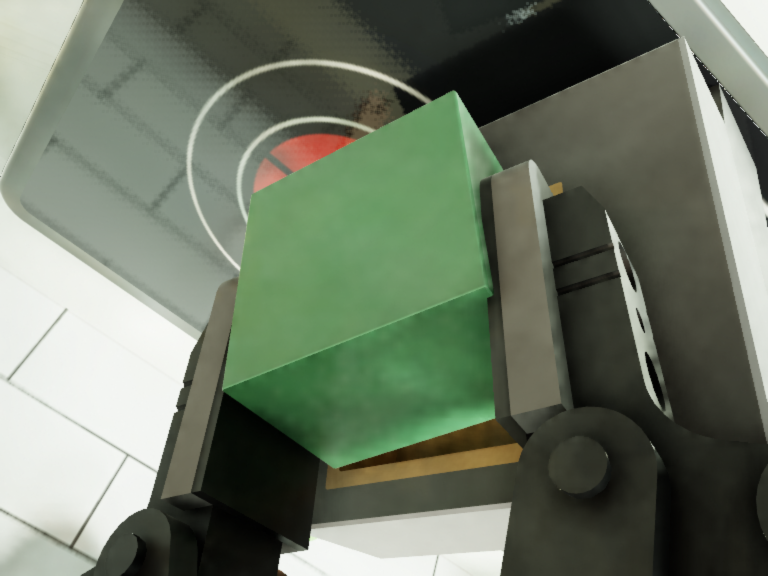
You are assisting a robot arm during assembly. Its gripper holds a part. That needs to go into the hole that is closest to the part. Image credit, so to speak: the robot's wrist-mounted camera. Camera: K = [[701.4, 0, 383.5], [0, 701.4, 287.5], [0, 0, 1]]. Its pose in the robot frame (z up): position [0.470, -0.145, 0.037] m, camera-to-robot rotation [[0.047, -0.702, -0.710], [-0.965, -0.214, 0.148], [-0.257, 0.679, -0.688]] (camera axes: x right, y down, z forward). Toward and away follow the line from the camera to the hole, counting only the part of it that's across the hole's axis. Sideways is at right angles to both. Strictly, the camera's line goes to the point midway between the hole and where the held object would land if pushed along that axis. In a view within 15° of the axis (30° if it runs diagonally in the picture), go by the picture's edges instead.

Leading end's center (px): (433, 329)
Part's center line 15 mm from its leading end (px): (385, 276)
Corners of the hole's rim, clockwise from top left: (360, 267), (547, 199), (563, 435), (338, 471)
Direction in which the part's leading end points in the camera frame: [0.51, 0.56, 0.65]
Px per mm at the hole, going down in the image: 6.0
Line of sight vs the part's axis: 44.0°
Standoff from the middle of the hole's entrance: 5.1 mm
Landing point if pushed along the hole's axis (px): (451, 342)
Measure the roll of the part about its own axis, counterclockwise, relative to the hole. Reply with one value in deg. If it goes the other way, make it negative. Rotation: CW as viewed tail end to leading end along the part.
+10.3
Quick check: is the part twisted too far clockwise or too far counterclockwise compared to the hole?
counterclockwise
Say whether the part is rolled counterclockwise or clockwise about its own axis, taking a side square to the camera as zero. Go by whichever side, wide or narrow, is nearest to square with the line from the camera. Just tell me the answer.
Clockwise
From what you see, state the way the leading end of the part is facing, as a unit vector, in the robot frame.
[-0.83, -0.52, -0.20]
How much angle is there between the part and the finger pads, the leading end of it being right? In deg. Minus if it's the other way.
-0.1
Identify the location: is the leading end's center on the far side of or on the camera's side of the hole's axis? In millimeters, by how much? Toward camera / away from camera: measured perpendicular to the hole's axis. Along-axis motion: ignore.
2.3 mm to the camera's side
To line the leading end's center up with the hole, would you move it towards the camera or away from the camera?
Away
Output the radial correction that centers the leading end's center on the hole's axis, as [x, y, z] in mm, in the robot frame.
[-0.6, 1.6, -1.5]
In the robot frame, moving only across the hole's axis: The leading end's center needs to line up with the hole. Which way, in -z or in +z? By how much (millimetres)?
1.5 mm -z
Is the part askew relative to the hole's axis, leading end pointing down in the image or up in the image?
Down
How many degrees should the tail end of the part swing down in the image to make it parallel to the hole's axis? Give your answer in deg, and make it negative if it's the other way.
+8.1
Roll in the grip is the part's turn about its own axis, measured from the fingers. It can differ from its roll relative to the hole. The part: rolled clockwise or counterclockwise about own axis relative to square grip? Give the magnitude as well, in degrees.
4.6° counterclockwise
